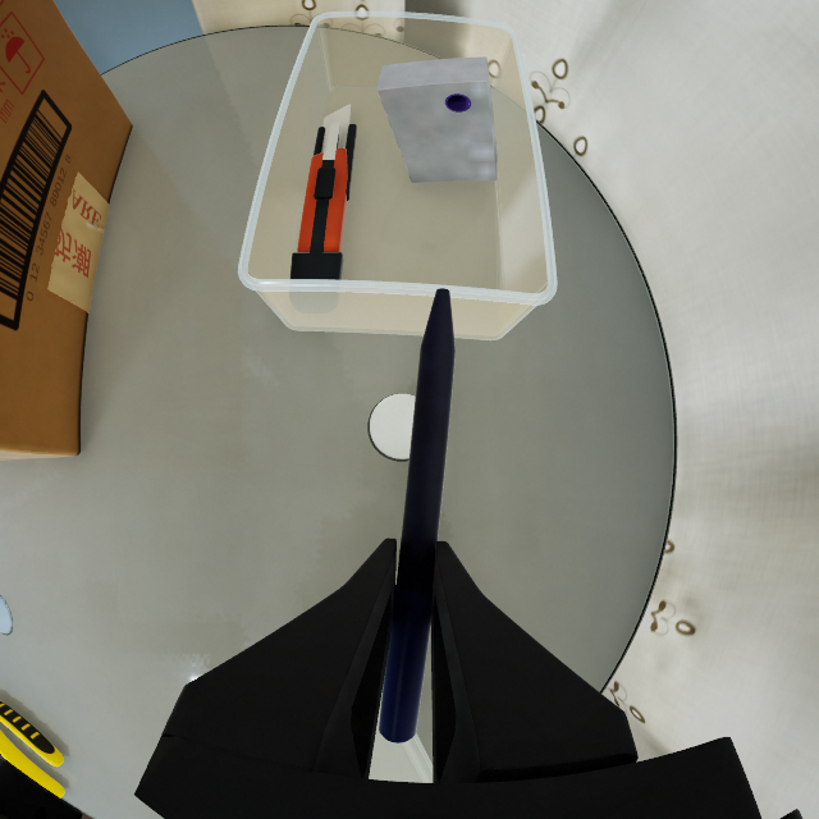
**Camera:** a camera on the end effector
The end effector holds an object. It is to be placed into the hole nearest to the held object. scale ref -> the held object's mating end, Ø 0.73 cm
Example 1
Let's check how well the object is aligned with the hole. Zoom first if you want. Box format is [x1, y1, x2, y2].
[230, 40, 630, 440]
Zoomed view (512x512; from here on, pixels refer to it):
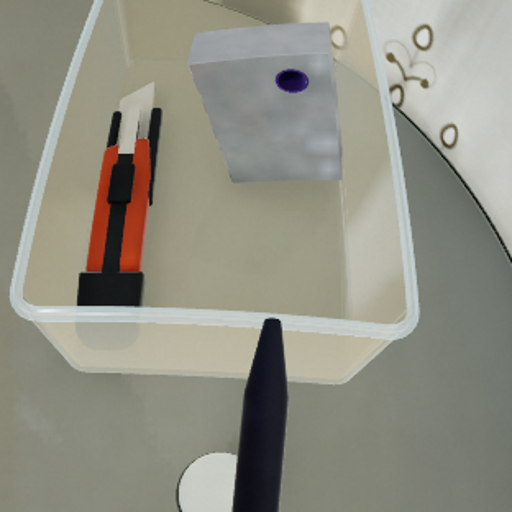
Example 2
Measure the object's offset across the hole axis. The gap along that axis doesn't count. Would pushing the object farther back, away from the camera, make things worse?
No
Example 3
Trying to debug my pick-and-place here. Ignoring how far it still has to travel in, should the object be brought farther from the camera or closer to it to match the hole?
Farther
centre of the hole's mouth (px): (291, 81)
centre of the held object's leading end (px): (273, 317)
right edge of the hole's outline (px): (306, 82)
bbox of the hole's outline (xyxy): [277, 70, 306, 91]
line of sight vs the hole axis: 40°
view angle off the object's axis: 66°
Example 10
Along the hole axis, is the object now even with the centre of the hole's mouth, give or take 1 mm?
no
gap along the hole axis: 87 mm
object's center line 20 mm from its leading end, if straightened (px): (265, 400)
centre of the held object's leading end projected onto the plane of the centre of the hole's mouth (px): (292, 71)
